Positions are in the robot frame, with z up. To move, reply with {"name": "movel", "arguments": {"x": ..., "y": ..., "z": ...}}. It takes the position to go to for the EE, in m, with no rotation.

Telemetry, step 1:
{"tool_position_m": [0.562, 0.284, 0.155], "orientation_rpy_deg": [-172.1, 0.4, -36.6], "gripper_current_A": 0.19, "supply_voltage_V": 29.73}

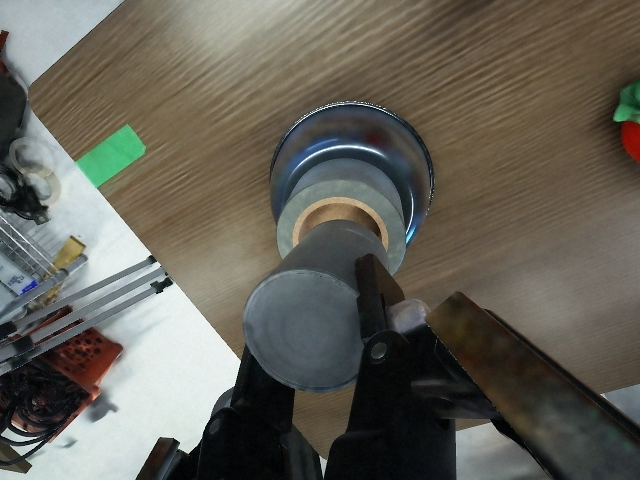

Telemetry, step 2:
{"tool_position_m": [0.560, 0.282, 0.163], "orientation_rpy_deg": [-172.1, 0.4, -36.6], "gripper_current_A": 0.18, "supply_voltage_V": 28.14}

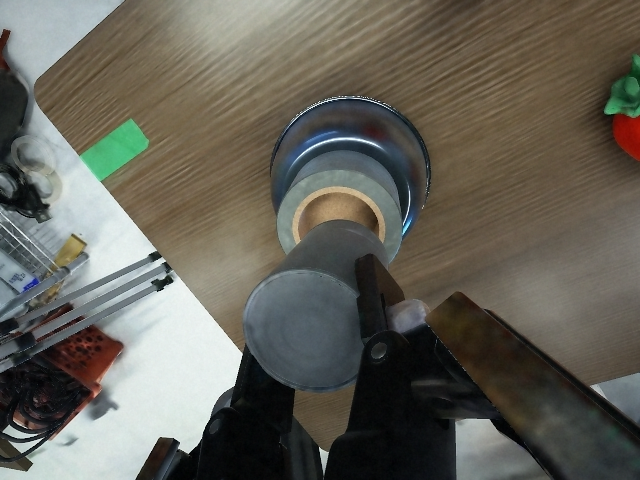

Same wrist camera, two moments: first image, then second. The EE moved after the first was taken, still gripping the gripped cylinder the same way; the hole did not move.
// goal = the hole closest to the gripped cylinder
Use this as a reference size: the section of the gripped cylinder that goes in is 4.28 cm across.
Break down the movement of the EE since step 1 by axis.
[-0.002, -0.002, 0.008]

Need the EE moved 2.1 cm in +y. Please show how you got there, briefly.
Now at [0.560, 0.282, 0.163]
Move by [0.000, 0.021, 0.000]
x: 0.560 + 0.000 = 0.560
y: 0.282 + 0.021 = 0.303
z: 0.163 + 0.000 = 0.163
Final answer: {"name": "movel", "arguments": {"x": 0.560, "y": 0.303, "z": 0.163}}
